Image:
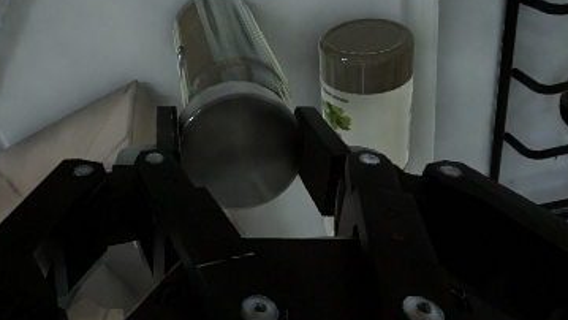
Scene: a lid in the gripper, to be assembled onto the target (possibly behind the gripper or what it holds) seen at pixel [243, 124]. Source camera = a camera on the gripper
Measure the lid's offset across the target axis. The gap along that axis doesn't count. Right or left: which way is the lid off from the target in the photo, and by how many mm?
Left, 5 mm
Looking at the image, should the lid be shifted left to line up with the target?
No
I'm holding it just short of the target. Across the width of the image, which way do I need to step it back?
To the right.
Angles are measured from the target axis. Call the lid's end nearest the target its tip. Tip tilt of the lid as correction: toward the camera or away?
As correction, the tip should be tilted 13° toward the camera.
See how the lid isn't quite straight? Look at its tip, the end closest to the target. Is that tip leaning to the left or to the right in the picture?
Left
